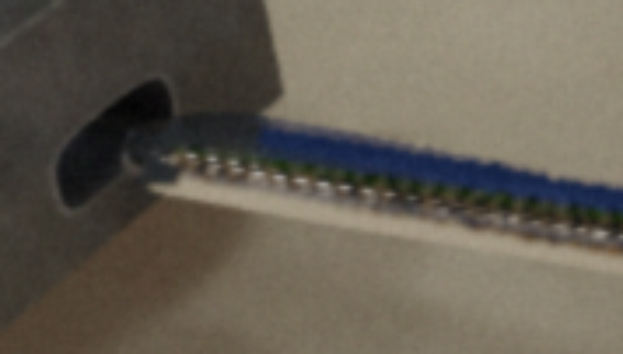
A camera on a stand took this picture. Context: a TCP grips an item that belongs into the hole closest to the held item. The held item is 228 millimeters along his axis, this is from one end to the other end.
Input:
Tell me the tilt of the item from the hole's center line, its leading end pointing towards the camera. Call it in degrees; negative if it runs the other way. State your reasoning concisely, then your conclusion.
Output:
If it were straight, the item would be seen about 55° from end-on
It's seen about 60° from end-on
Its back end leans 60 - 55 = 5° farther from the camera, so its leading end points closer to the camera
So: 5

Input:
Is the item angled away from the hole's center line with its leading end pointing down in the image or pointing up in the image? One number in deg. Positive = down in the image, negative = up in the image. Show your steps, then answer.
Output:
Leading end at (141, 139)
30 mm back along its center line: (409, 190)
If it were straight, that would be at (401, 156)
The difference has a component of 33.1 px down in the image
At about 10.49 px/mm, that's 33.1 / 10.49 = 3.2 mm
Its back end leans asin(3.2 / 30) = 6° that way, so its leading end points up in the image
So: -6

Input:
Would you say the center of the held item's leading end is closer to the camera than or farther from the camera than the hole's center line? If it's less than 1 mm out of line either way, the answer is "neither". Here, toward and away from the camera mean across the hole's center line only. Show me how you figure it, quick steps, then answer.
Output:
Leading end at (141, 139), hole at (115, 140)
Gap along the axis ≈ 0.5 mm
Pushed straight in, it lands at (138, 139)
Its miss has a component of 22.5 px farther from the camera
Scale that way ≈ 5.72 px/mm
Offset = 22.5 / 5.72 = 3.9 mm
So: Farther
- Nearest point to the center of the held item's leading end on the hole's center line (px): (119, 140)
